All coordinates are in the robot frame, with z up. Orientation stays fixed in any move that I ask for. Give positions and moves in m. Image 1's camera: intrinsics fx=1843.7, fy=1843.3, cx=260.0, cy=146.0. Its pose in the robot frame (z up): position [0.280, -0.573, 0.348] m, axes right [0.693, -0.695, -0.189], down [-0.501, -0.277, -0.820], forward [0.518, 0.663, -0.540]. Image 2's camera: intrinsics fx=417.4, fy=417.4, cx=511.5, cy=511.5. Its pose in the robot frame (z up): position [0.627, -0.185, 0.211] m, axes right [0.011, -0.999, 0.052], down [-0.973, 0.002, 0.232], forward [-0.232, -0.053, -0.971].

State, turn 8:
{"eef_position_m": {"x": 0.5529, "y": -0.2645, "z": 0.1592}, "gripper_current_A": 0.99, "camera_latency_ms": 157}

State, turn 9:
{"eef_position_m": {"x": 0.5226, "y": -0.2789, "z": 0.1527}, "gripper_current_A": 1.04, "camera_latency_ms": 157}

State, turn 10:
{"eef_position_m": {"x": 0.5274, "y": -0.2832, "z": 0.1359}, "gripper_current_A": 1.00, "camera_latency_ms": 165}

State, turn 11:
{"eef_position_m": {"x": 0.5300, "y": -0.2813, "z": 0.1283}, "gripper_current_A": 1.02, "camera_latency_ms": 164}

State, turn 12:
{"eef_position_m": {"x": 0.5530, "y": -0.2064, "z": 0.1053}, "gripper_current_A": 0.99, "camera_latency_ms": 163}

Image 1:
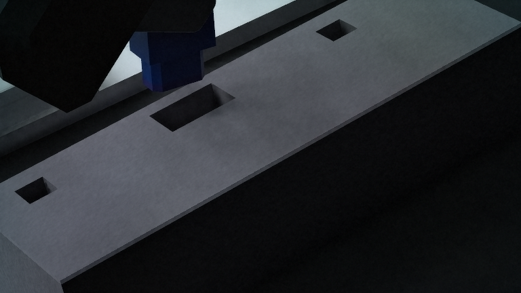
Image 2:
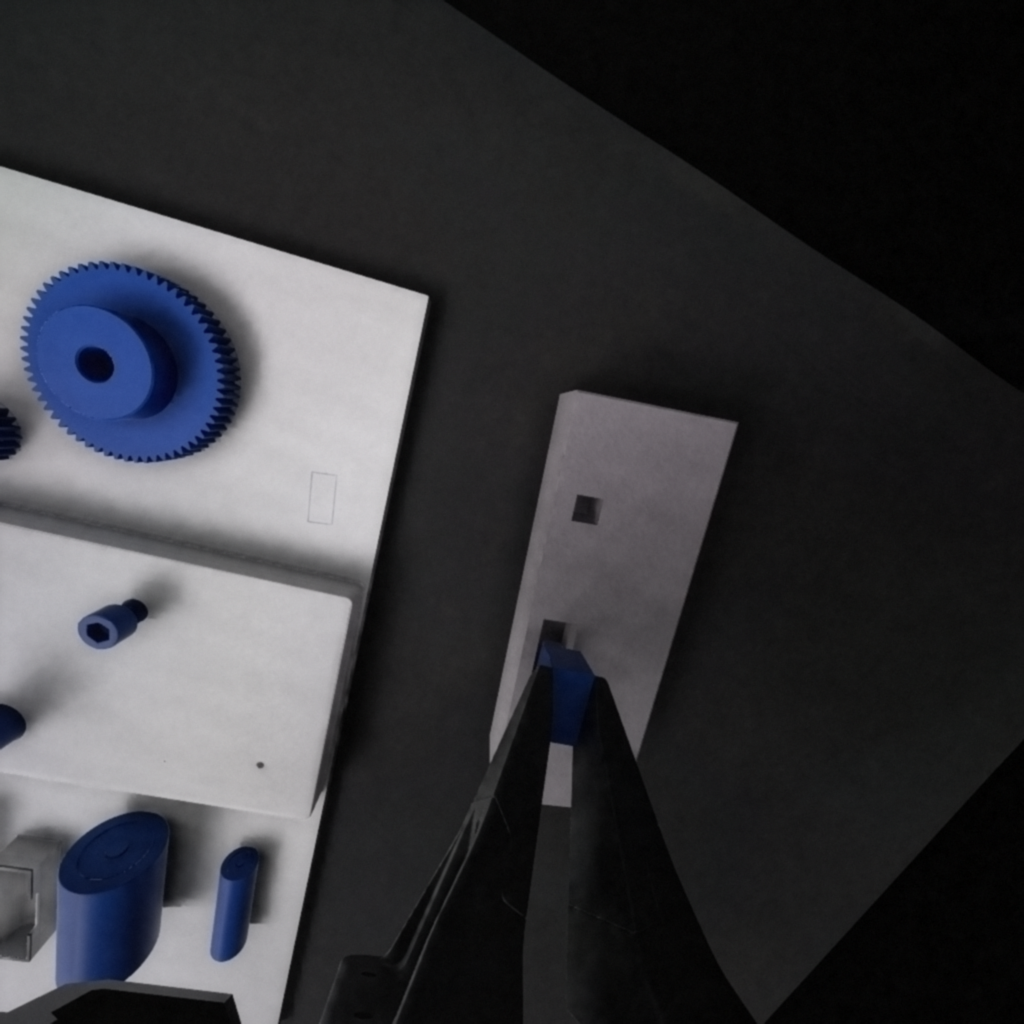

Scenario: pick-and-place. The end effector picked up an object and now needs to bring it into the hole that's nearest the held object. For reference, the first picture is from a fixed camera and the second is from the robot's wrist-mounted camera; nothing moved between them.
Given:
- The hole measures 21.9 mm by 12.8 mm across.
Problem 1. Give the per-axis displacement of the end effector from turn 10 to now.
{"x": 0.0256, "y": 0.0768, "z": -0.0306}
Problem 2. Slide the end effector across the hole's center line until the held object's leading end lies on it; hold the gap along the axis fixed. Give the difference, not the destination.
{"x": 0.0010, "y": -0.0034, "z": 0.0000}
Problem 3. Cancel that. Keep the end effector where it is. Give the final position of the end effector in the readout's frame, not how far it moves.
{"x": 0.5530, "y": -0.2064, "z": 0.1053}
